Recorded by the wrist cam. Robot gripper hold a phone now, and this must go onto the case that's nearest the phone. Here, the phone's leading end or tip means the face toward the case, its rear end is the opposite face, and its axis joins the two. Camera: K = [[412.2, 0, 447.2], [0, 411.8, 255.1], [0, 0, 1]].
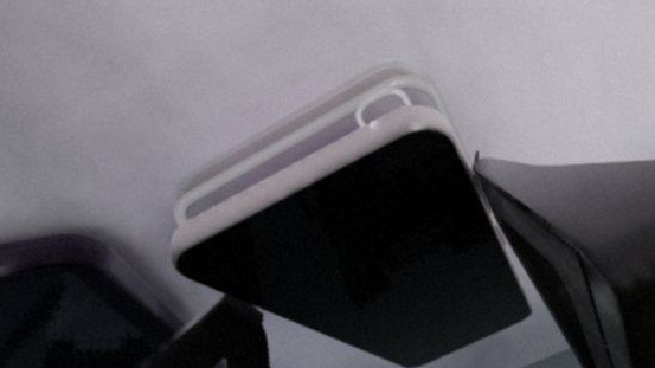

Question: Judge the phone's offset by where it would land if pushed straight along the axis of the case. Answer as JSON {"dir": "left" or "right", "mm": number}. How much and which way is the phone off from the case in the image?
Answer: {"dir": "left", "mm": 1.1}

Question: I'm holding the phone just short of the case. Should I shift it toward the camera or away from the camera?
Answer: I should shift it away from the camera.

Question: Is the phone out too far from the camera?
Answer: No

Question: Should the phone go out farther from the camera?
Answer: Yes
